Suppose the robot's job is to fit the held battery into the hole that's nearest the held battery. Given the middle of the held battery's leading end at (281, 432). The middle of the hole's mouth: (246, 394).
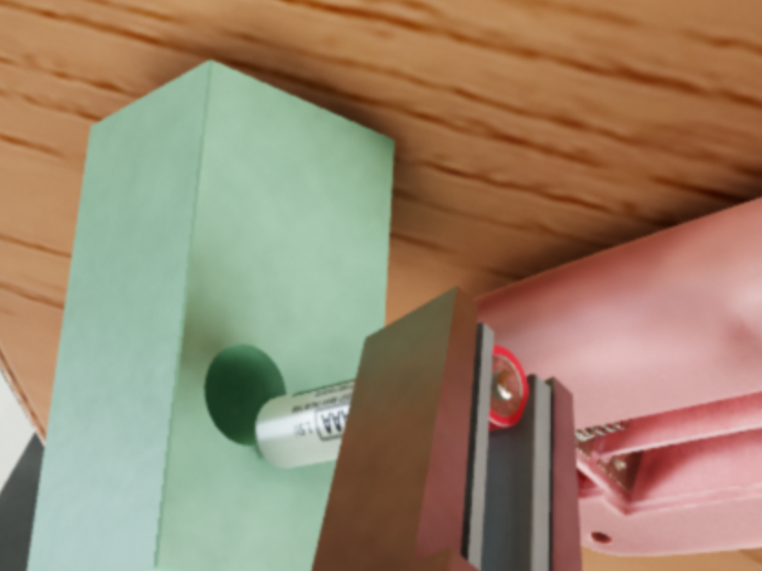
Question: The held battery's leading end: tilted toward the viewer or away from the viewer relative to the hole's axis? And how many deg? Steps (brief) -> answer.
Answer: If it were straight, the held battery would be seen about 39° from end-on
It's seen about 40° from end-on
Its back end leans 40 - 39 = 1° away from the viewer, so its leading end points toward the viewer
Answer: toward, 1°
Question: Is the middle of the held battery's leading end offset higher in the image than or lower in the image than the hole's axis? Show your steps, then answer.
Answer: Leading end at (281, 432), hole at (246, 394)
Gap along the axis ≈ 1.3 mm
Pushed straight in, it lands at (276, 434)
Its miss has a component of 45.2 px toward the bottom of the picture
Scale that way ≈ 6.93 px/mm
Offset = 45.2 / 6.93 = 6.5 mm
Answer: lower
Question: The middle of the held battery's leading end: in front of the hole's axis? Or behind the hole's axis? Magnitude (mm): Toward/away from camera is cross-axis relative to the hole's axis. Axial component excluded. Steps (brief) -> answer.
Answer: Leading end at (281, 432), hole at (246, 394)
Gap along the axis ≈ 1.3 mm
Pushed straight in, it lands at (276, 434)
Its miss has a component of 20.2 px away from the viewer
Scale that way ≈ 5.41 px/mm
Offset = 20.2 / 5.41 = 3.7 mm
Answer: behind, 3.7 mm
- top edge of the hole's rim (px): (235, 344)
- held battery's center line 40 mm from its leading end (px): (482, 389)
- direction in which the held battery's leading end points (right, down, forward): [-0.66, 0.24, 0.71]
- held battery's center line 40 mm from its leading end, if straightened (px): (481, 390)
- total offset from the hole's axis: 7.5 mm
